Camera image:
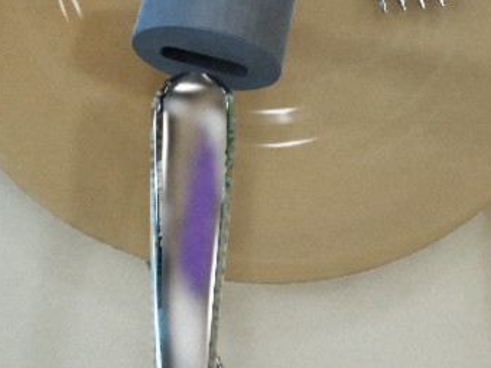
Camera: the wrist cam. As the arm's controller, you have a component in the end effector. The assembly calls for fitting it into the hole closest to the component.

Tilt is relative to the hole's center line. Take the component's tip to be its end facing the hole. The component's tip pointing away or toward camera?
toward
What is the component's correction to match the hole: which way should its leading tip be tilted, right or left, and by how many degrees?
Right, 11.1 degrees
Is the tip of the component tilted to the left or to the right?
The tip is tilted to the left.
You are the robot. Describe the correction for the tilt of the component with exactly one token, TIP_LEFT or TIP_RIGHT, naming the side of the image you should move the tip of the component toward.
TIP_RIGHT
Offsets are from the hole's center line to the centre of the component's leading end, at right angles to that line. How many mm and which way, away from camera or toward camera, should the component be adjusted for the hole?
5.9 mm away from the camera.
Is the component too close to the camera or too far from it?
Too close
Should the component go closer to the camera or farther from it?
Farther
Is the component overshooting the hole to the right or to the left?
left
